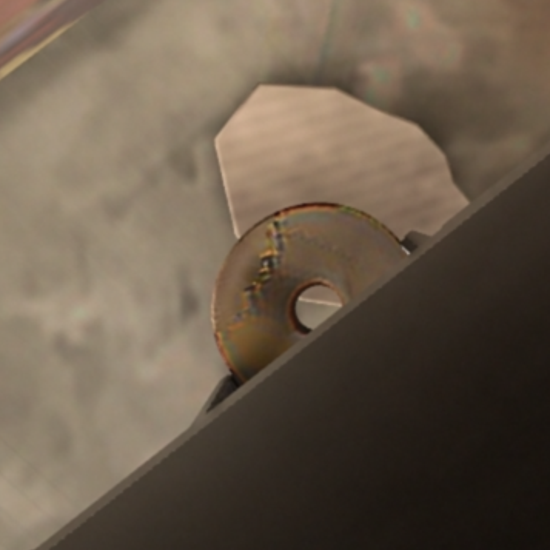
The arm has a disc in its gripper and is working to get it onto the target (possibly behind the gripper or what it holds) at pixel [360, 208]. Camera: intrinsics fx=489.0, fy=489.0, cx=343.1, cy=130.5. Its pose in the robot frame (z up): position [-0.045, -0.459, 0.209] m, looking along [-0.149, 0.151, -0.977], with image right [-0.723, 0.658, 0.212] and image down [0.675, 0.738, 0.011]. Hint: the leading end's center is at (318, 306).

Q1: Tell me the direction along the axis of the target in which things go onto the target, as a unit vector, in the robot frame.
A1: [0.00, 0.00, -1.00]
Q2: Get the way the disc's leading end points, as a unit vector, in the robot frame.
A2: [-0.08, 0.10, -0.99]
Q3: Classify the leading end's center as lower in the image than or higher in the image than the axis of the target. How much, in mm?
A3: lower, 26.2 mm
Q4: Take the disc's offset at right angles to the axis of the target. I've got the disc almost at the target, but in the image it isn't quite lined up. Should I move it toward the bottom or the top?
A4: top
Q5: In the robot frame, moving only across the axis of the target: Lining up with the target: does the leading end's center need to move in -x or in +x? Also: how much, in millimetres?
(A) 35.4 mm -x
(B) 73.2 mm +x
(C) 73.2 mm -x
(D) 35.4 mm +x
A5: A
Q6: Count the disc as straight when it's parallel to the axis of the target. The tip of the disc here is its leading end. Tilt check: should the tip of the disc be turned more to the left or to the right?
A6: left
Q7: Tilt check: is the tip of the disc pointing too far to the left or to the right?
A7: right
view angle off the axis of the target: 17°
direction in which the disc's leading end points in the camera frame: [-0.09, 0.01, 1.00]
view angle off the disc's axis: 19°
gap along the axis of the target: 37.6 mm
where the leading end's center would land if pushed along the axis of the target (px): (303, 273)
